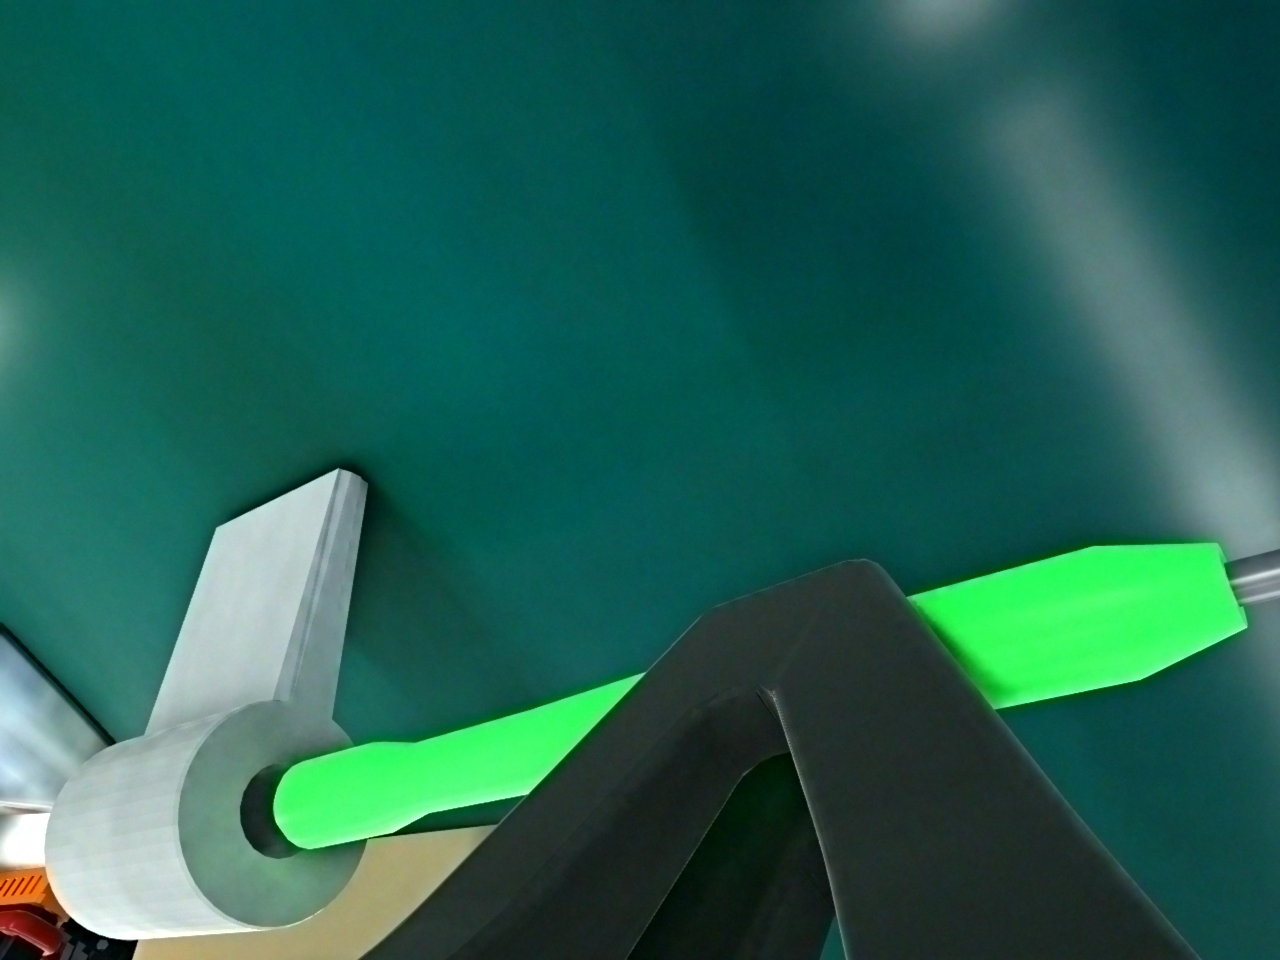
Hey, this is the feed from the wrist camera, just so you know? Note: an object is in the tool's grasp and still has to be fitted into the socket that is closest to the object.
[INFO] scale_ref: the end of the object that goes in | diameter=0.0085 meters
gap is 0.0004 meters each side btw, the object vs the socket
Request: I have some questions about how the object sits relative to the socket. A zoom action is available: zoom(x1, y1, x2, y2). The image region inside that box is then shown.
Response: zoom(190, 620, 530, 960)
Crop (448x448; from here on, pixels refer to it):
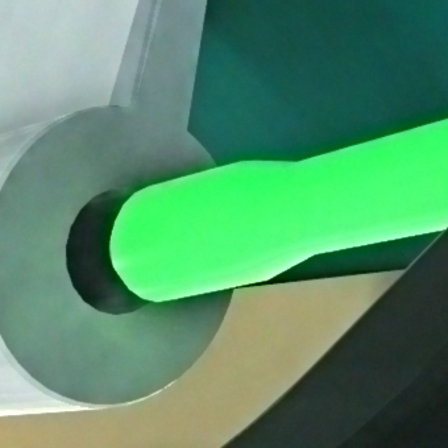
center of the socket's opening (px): (121, 250)
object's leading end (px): (137, 247)
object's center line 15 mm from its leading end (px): (270, 216)
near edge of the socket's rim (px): (65, 260)
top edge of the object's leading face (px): (132, 200)
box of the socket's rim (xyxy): [65, 187, 173, 315]
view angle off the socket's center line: 33°
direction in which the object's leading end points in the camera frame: [-0.80, 0.31, 0.51]
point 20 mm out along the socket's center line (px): (286, 219)
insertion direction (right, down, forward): [-0.77, 0.29, 0.57]
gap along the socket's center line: 1.5 mm
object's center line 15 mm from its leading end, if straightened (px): (259, 225)
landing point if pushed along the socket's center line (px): (127, 249)
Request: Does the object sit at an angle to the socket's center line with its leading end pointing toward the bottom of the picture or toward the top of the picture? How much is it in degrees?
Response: 2° down
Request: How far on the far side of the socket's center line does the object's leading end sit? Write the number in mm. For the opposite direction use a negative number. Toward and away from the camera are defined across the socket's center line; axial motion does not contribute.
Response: 0.5
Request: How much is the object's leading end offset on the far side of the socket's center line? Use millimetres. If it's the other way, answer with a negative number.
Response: 0.5
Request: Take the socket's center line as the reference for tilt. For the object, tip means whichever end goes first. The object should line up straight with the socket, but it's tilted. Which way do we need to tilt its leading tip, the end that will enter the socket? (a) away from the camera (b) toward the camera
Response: a
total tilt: 4°
